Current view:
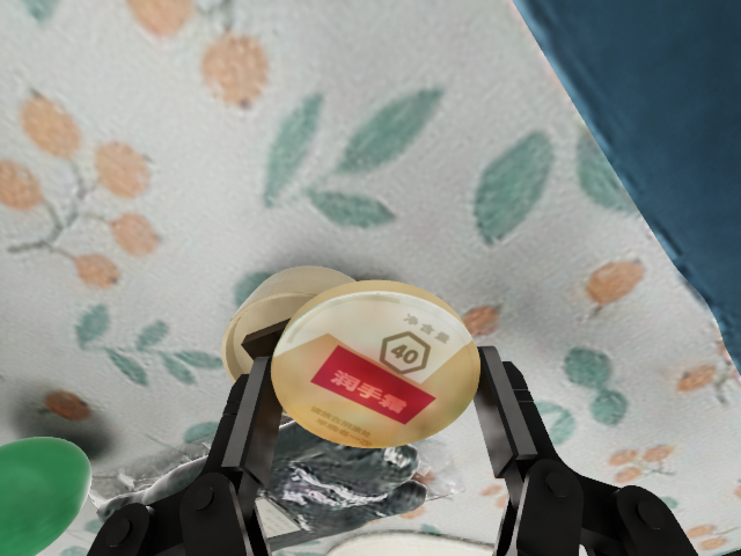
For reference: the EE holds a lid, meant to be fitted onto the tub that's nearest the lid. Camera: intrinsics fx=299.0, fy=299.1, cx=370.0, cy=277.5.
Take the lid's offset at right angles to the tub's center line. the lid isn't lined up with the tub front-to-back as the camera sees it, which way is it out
forward, toward the camera
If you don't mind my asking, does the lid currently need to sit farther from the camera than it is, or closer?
farther
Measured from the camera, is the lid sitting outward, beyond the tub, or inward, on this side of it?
Inward
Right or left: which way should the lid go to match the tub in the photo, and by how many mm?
Left, 28.2 mm
